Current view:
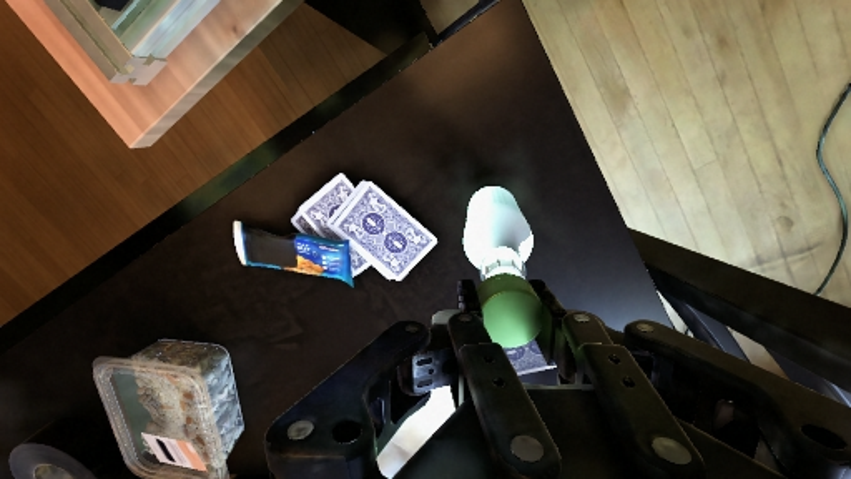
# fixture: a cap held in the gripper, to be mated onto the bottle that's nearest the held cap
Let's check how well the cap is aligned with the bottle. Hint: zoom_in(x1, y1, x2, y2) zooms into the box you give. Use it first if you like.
zoom_in(440, 210, 610, 380)
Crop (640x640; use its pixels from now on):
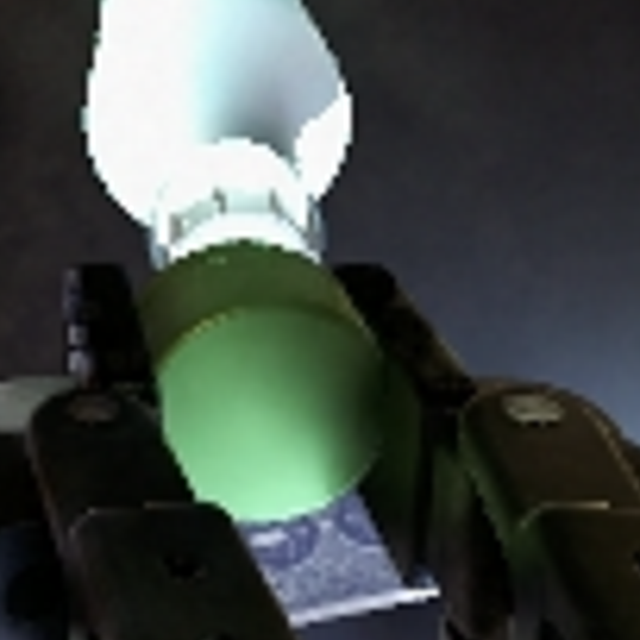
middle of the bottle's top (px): (241, 280)
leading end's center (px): (239, 346)
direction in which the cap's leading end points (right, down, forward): [0.03, -0.29, 0.96]
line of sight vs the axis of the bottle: 27°
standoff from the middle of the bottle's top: 32 mm
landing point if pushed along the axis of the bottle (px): (222, 234)
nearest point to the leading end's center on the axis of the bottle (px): (261, 400)

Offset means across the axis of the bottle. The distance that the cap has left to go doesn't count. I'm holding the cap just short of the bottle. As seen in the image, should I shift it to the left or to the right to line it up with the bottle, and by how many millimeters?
To the right, 2 mm

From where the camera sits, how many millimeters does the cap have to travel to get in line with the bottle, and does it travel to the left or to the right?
2 mm, to the right

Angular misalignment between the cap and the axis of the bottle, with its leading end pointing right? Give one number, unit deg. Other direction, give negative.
-7

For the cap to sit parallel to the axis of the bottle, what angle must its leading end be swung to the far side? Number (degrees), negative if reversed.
-1

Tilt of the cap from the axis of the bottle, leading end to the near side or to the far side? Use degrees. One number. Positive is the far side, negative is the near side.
1

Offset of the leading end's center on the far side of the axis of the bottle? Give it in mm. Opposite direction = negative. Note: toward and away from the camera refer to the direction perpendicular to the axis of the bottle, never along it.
-7

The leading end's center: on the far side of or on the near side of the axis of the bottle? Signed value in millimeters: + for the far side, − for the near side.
-7
